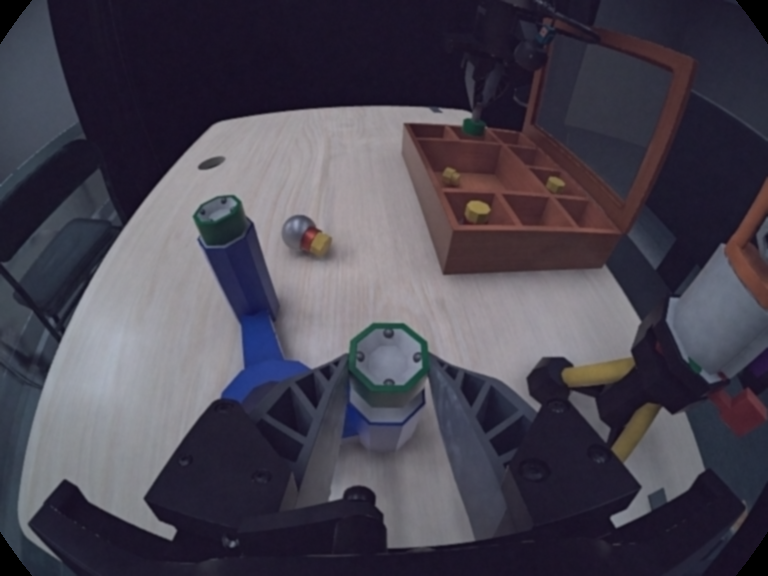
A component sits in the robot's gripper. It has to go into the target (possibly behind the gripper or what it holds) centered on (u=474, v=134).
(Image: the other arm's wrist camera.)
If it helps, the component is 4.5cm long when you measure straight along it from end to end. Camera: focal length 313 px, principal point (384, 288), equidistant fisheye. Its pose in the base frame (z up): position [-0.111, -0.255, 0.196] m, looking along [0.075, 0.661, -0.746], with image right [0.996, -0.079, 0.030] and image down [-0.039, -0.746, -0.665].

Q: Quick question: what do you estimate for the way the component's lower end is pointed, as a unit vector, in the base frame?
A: [-0.02, -0.01, -1.00]

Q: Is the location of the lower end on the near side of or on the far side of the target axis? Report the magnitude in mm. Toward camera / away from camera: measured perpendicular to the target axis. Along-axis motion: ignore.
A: Can't tell exactly from this view: probably between 18.0 mm to the near side and 2.0 mm to the far side. A closer look or another angle would help.

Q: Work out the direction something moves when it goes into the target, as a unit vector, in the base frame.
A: [0.00, 0.00, -1.00]

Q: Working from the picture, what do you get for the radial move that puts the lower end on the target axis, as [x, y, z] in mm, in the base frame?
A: [3.5, 3.3, 0.0]

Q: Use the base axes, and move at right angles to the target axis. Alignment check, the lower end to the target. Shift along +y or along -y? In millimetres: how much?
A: Unclear from this view: somewhere between 6.0 mm -y and 7.0 mm +y. A closer look or another angle would help.
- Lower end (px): (472, 132)
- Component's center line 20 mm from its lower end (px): (475, 119)
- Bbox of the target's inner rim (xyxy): [449, 126, 500, 143]
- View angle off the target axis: 71.8 deg
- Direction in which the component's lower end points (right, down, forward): [-0.04, 0.67, 0.74]
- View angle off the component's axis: 72.8 deg
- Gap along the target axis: 3.3 mm
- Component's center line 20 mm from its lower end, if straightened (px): (475, 119)
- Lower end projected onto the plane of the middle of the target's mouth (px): (472, 134)
